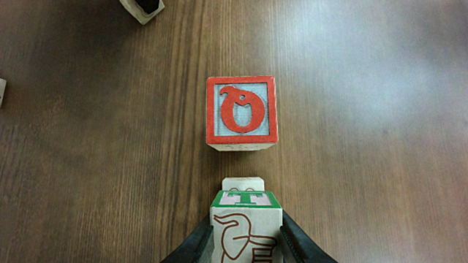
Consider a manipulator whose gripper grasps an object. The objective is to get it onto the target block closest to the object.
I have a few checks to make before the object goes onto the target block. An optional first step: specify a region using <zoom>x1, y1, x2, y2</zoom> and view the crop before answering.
<zoom>190, 133, 320, 263</zoom>
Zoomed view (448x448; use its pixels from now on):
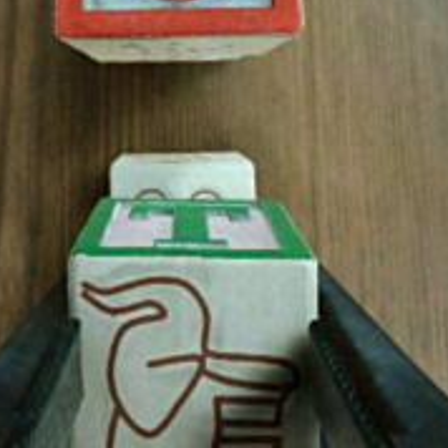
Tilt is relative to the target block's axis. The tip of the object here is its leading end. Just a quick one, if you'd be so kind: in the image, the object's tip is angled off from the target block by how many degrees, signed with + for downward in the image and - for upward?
-5°
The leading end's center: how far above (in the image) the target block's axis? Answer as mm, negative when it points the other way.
-2.8
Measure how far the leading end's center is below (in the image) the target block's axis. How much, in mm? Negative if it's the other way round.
2.8
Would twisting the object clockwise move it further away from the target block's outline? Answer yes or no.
Yes
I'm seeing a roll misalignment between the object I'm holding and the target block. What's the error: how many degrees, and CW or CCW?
2° CW
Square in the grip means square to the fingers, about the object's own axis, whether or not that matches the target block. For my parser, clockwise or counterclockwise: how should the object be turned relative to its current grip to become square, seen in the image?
counterclockwise
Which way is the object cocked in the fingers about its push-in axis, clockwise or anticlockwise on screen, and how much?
clockwise, 2°
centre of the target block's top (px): [183, 240]
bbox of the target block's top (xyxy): [108, 163, 262, 319]
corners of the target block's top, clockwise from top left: [108, 166], [255, 163], [262, 317], [110, 319]
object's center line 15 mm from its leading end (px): [190, 333]
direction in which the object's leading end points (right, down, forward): [0.05, 0.09, 0.99]
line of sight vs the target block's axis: 12°
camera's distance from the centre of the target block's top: 13.7 cm
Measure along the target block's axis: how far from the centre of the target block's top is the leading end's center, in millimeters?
Hard to tell when looking along the axis: probably 15 to 30 mm. A look from the side would help.
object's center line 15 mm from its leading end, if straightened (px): [192, 324]
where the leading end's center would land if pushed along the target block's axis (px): [185, 255]
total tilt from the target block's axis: 5°
